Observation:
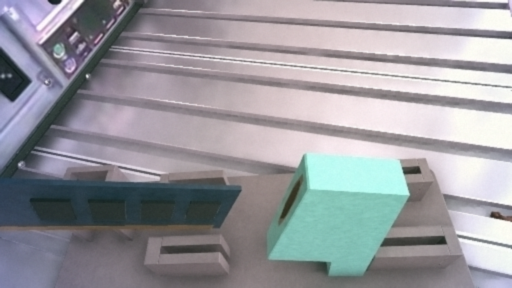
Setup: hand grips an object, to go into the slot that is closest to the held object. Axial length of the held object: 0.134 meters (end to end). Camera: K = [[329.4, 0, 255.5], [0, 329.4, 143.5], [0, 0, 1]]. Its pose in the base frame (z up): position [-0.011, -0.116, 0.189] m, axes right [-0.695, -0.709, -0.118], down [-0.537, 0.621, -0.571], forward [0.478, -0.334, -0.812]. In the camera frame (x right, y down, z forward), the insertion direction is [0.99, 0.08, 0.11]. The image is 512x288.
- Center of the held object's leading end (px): (229, 209)
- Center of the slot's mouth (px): (289, 203)
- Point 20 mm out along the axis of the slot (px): (230, 200)
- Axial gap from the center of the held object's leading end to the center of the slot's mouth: 20 mm
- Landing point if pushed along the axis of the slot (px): (293, 212)
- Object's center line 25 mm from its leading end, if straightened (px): (147, 204)
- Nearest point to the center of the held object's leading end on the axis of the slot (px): (229, 200)
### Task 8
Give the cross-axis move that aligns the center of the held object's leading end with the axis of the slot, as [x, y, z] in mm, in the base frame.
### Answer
[4.7, -2.9, -4.7]
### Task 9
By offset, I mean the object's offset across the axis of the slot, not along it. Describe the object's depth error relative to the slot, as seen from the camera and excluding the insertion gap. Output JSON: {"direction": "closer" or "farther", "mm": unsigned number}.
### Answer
{"direction": "closer", "mm": 7}
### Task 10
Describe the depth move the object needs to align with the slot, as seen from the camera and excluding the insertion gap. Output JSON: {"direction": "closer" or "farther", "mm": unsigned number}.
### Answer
{"direction": "farther", "mm": 7}
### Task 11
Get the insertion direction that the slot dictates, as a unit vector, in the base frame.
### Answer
[-0.68, -0.69, -0.25]
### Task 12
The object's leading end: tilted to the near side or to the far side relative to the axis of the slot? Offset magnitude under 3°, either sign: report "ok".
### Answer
Far side
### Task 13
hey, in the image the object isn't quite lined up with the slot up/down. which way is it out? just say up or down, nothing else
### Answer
down
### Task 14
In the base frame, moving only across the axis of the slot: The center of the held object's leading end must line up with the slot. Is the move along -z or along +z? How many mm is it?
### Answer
5 mm -z
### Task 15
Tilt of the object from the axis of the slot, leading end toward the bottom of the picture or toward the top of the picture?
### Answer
Up
